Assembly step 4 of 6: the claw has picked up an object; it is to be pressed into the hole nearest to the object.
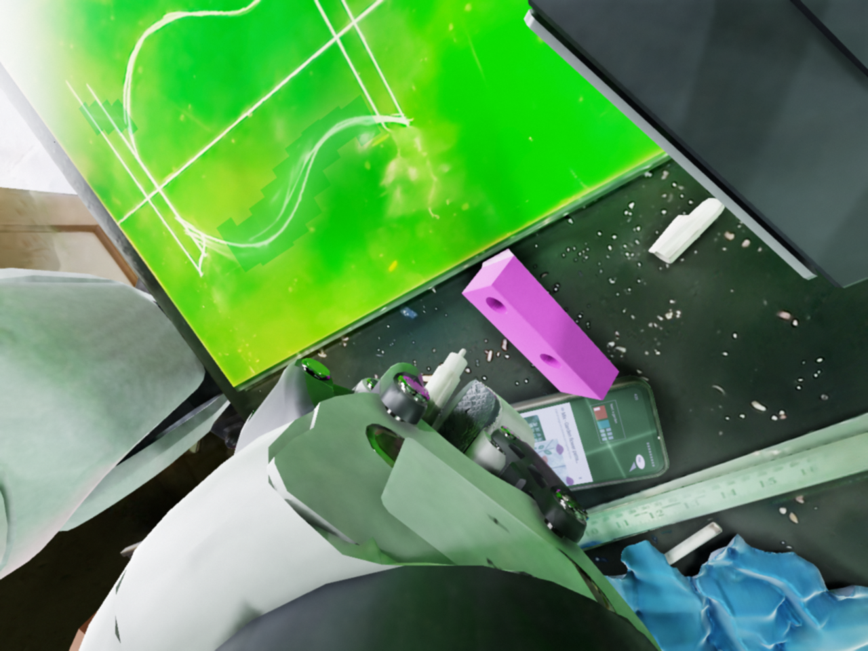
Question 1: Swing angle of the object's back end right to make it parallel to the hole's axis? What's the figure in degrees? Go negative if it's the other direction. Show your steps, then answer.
Leading end at (464, 349)
30 mm back along its center line: (432, 399)
If it were straight, that would be at (427, 398)
The difference has a component of 4.2 px right
At about 2.18 px/mm, that's 4.2 / 2.18 = 1.9 mm
Its back end leans asin(1.9 / 30) = 4° that way, so its leading end points left
Answer: -4
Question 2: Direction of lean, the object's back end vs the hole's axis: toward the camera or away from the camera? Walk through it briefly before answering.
If it were straight, the object would be seen about 74° from end-on
It's seen about 66° from end-on
Its back end leans 74 - 66 = 8° toward the camera, so its leading end points away from the camera
Answer: toward
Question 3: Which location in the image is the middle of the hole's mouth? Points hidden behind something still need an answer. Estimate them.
(496, 305)
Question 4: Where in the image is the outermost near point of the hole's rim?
(499, 301)
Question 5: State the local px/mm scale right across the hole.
1.9
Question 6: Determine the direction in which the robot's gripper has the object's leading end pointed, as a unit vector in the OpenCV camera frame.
[0.53, -0.74, 0.41]
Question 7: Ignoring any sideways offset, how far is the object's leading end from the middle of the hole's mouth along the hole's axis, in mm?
29.9 mm
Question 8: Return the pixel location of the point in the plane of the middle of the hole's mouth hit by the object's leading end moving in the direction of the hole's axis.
(497, 304)
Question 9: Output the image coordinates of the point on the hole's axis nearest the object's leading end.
(463, 349)
